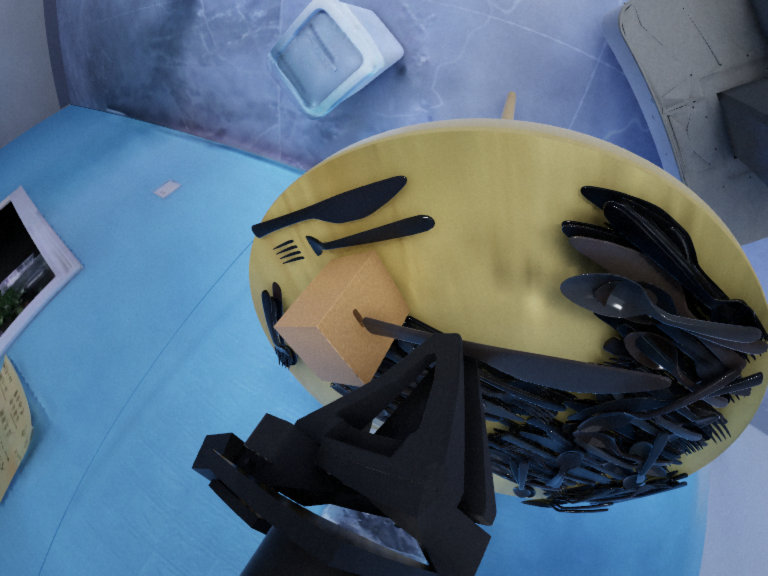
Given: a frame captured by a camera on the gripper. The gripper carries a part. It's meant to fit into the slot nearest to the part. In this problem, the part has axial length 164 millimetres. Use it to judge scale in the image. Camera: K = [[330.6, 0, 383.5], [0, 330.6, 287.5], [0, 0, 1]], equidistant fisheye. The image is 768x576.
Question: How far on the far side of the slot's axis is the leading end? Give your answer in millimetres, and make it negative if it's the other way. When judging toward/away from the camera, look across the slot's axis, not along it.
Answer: -3

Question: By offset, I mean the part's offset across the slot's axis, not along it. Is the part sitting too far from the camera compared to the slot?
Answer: No

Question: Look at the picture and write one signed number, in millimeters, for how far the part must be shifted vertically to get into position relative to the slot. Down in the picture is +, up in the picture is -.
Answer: -4 mm

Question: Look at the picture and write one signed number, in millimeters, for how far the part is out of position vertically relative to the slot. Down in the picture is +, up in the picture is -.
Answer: +4 mm

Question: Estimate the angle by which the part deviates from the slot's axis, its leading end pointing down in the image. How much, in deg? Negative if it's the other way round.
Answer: -9

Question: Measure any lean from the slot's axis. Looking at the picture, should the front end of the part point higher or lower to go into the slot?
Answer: lower

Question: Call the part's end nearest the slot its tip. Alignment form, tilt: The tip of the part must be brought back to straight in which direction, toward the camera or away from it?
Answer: The tip must be brought back 10° toward the camera.
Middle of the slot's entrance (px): (359, 318)
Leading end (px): (367, 325)
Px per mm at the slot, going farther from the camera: 1.1
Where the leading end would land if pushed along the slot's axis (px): (355, 325)
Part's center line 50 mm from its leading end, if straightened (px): (437, 322)
